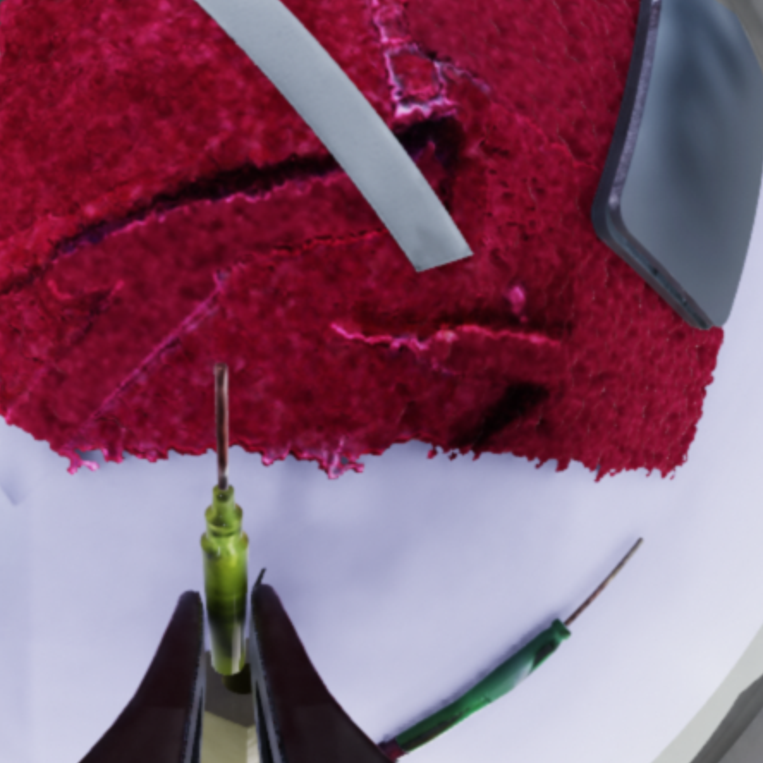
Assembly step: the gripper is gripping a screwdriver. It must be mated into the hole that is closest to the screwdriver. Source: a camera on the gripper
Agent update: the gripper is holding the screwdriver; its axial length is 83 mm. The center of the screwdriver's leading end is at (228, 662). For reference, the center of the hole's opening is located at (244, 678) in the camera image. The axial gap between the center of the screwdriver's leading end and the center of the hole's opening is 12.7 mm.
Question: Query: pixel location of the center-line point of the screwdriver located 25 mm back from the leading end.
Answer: (226, 608)
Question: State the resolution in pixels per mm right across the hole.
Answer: 3.7
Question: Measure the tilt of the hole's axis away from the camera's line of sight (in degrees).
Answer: 38
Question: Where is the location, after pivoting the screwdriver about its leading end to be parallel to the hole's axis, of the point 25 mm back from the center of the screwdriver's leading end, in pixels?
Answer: (225, 591)
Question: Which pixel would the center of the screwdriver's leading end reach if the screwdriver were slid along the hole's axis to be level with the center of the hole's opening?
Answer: (229, 691)
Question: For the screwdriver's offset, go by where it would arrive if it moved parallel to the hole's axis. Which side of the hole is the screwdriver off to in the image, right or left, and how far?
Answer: Left, 4 mm
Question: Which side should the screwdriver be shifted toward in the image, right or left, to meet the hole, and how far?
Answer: Right, 4 mm
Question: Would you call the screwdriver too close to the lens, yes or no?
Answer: Yes
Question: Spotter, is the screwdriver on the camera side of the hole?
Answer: Yes
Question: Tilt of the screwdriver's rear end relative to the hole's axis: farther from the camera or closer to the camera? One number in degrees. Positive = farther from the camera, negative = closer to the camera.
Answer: -12
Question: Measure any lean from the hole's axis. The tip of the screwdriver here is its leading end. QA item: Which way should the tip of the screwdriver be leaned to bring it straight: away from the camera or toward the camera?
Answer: The tip should be leaned 12° toward the camera.
